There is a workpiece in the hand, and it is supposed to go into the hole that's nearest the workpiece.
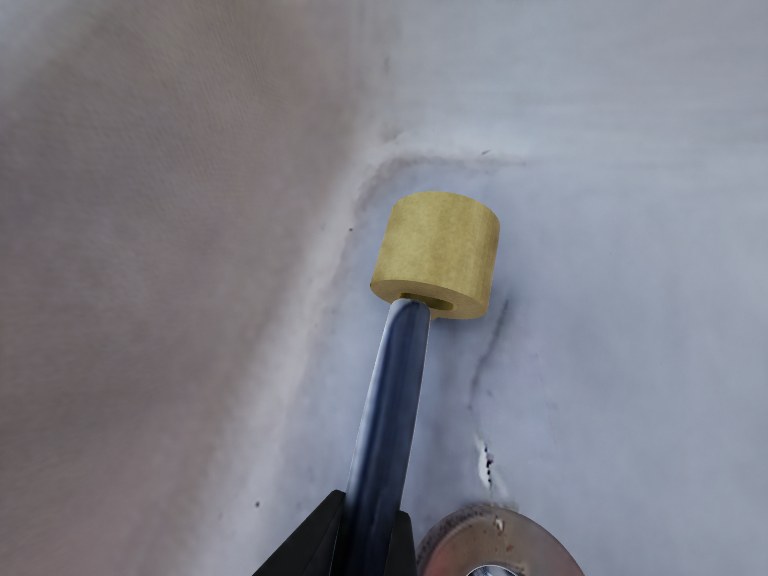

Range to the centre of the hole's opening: 9.0 cm
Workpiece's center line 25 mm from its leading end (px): [395, 384]

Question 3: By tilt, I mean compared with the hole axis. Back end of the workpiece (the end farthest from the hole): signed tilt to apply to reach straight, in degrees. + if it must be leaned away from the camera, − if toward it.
3°
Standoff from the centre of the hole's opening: 0.0015 m
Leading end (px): [412, 300]
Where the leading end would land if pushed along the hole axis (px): [413, 296]

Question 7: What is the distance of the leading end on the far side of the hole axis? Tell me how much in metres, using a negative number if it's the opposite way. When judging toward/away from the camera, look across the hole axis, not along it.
-0.0036

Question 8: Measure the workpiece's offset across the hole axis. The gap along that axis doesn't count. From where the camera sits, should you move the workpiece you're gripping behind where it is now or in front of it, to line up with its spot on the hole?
Behind

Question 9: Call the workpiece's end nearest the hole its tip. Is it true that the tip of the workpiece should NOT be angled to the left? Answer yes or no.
yes

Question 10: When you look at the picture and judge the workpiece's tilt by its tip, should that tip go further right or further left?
The tip should go further right.
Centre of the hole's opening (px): [425, 301]
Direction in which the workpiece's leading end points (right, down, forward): [0.22, -0.92, 0.33]
